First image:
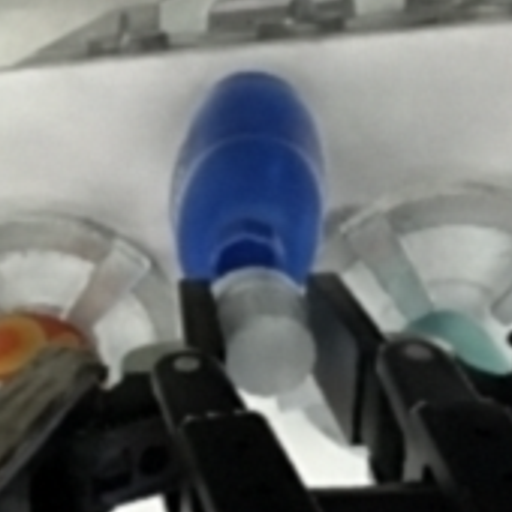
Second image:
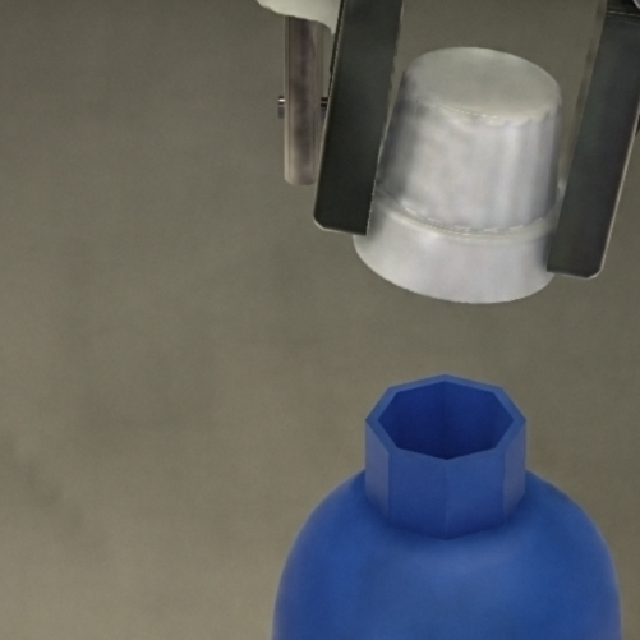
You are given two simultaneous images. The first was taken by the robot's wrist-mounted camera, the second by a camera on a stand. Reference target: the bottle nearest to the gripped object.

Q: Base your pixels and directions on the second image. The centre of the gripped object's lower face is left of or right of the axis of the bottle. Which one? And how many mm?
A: Right, 1.1 mm
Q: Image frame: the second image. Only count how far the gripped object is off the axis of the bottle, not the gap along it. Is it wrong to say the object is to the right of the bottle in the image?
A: No
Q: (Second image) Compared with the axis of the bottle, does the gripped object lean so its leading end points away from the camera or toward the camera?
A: Toward
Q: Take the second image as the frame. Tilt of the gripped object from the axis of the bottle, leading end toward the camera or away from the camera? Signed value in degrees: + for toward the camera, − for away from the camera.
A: 4
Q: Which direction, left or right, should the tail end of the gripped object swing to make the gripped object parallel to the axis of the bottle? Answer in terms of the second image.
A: Left
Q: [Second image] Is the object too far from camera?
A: No
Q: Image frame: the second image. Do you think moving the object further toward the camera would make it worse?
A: Yes
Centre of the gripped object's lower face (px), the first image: (252, 316)
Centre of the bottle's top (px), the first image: (247, 267)
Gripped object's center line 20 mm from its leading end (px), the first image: (267, 351)
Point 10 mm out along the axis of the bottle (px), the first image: (247, 282)
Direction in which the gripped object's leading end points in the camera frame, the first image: [-0.01, -0.32, 0.95]
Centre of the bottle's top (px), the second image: (445, 419)
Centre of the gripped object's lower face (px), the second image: (454, 254)
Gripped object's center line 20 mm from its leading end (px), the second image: (480, 107)
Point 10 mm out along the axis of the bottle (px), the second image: (445, 351)
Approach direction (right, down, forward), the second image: [0.00, 0.84, 0.55]
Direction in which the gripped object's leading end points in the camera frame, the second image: [-0.15, 0.87, 0.48]
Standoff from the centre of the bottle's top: 25.3 mm
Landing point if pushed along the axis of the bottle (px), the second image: (453, 427)
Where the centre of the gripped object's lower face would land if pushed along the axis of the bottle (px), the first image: (251, 273)
